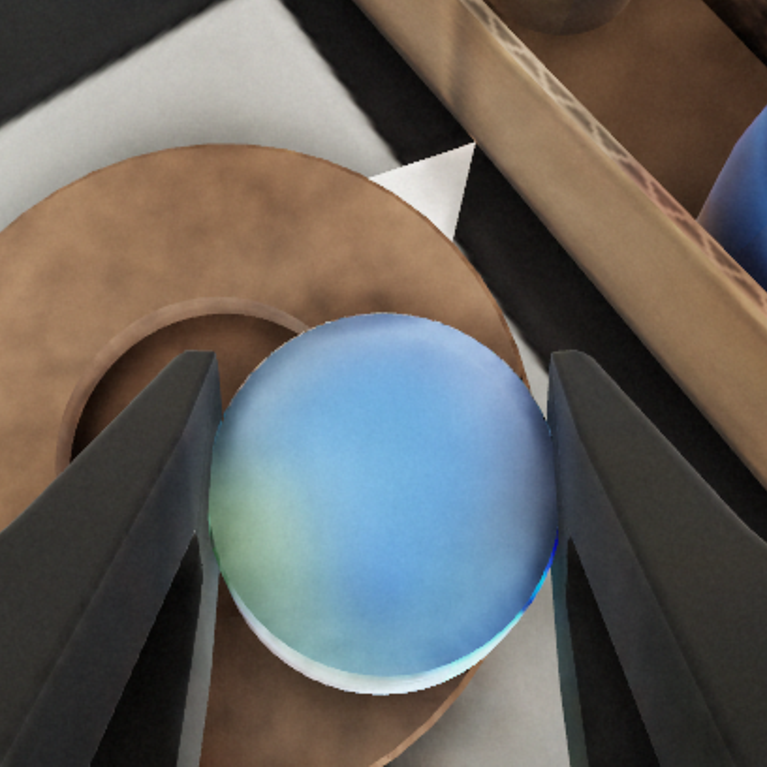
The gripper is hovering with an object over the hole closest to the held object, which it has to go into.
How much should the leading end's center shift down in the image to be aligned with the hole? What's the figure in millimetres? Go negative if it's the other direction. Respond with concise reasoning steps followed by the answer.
Leading end at (380, 513), hole at (212, 450)
Gap along the axis ≈ 8.1 mm
Pushed straight in, it lands at (378, 521)
Its miss has a component of 70.5 px down in the image
Scale that way ≈ 11.21 px/mm
Offset = 70.5 / 11.21 = 6.3 mm
Answer: -6.3
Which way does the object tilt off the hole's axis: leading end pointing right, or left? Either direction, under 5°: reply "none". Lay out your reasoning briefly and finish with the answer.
Leading end at (380, 513)
10 mm back along its center line: (384, 488)
If it were straight, that would be at (383, 501)
The difference has a component of 0.5 px right
At about 12.42 px/mm, that's 0.5 / 12.42 = 0.0 mm
Its top leans asin(0.0 / 10) = 0° that way
Answer: none
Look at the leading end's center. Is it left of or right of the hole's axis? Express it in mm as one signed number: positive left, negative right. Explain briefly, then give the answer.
Leading end at (380, 513), hole at (212, 450)
Gap along the axis ≈ 8.1 mm
Pushed straight in, it lands at (378, 521)
Its miss has a component of 168.0 px right
Scale that way ≈ 10.74 px/mm
Offset = 168.0 / 10.74 = 15.6 mm
Answer: -15.6
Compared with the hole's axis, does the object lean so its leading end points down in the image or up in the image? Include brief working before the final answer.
Leading end at (380, 513)
10 mm back along its center line: (384, 488)
If it were straight, that would be at (383, 501)
The difference has a component of 13.5 px up in the image
At about 13.01 px/mm, that's 13.5 / 13.01 = 1.0 mm
Its top leans asin(1.0 / 10) = 6° that way, so its leading end points down in the image
Answer: Down
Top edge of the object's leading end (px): (380, 352)
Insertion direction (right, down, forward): [-0.02, 0.41, 0.91]
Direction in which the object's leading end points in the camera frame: [-0.03, 0.50, 0.87]
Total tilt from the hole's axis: 6°
